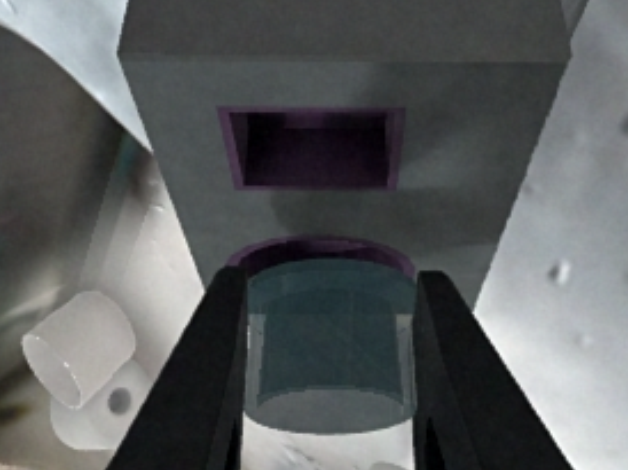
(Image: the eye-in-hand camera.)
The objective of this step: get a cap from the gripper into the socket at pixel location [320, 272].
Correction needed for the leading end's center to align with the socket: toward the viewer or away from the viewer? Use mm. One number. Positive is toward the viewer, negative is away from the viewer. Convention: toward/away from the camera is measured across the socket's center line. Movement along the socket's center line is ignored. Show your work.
Leading end at (330, 296), socket at (320, 272)
Gap along the axis ≈ 8.7 mm
Pushed straight in, it lands at (331, 228)
Its miss has a component of 44.3 px toward the viewer
Scale that way ≈ 2.82 px/mm
Offset = 44.3 / 2.82 = 15.7 mm
So: -15.7
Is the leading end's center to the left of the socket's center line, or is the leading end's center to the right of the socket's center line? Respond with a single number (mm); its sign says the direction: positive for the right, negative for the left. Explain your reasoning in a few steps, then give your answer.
Leading end at (330, 296), socket at (320, 272)
Gap along the axis ≈ 8.7 mm
Pushed straight in, it lands at (331, 228)
Its miss has a component of 10.4 px to the right
Scale that way ≈ 7.33 px/mm
Offset = 10.4 / 7.33 = 1.4 mm
So: 1.4
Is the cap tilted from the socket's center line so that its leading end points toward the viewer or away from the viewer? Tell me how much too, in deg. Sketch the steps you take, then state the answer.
If it were straight, the cap would be seen about 71° from end-on
It's seen about 68° from end-on
Its rear end leans 71 - 68 = 3° toward the viewer, so its leading end points away from the viewer
So: Away, 3°
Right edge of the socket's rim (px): (404, 273)
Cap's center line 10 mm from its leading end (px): (330, 383)
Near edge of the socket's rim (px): (320, 239)
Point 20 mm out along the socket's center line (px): (317, 426)
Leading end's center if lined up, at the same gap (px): (318, 335)
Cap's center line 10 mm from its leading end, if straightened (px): (329, 384)
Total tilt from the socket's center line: 3°
